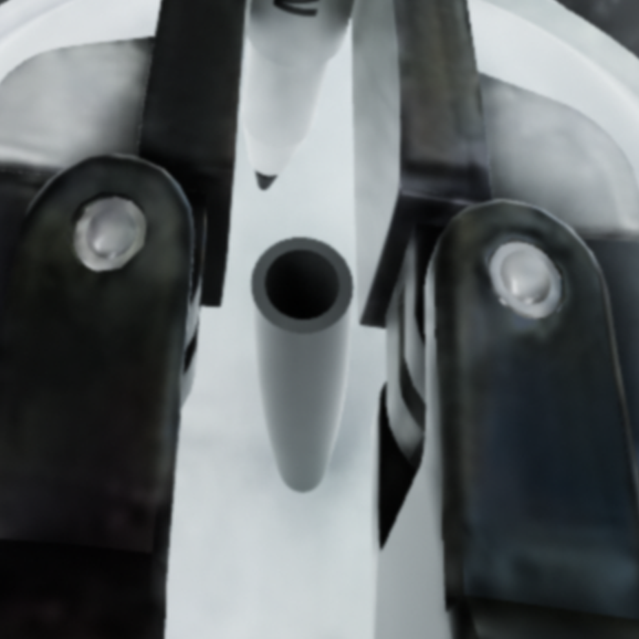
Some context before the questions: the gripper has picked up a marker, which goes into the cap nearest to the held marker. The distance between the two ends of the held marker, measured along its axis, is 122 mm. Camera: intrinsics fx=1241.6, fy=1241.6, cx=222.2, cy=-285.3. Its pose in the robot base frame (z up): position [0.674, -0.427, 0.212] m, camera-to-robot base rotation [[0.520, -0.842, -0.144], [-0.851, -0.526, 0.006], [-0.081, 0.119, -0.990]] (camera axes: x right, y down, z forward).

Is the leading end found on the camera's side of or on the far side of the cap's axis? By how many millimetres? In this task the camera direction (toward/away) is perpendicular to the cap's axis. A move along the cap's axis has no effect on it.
4.8 mm to the far side
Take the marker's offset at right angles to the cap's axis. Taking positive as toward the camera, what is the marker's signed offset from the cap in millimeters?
-4.8 mm
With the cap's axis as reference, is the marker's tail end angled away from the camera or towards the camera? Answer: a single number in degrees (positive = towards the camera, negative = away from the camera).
7
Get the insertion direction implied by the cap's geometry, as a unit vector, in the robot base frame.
[-0.76, -0.46, -0.46]
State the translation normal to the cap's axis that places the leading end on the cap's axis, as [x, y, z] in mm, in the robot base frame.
[0.7, -5.2, 4.1]
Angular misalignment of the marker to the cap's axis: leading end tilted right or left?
Left
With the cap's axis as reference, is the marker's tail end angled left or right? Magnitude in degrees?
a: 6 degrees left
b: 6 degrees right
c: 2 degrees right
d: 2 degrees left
b
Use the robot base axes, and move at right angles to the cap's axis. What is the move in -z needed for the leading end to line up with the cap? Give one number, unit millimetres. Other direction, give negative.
-4.1
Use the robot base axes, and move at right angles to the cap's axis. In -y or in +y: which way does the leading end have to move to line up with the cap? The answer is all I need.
-y
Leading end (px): (263, 186)
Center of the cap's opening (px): (301, 283)
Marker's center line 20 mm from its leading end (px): (280, 99)
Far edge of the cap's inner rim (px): (301, 249)
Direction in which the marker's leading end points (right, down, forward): [-0.07, 0.74, 0.67]
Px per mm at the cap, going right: 7.9
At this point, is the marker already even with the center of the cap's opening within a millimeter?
No
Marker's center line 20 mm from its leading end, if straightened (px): (260, 79)
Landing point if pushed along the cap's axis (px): (265, 248)
